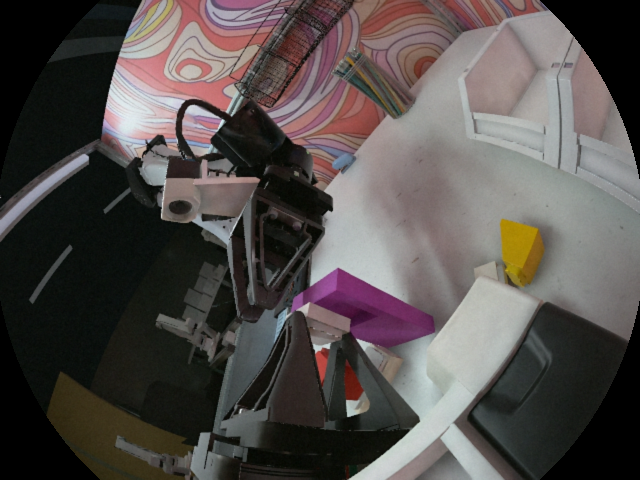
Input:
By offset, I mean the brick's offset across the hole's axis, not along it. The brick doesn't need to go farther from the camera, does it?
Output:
Yes, it does.
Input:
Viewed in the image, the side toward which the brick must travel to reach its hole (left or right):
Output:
Right
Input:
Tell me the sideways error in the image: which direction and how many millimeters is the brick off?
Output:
Left, 18.4 mm
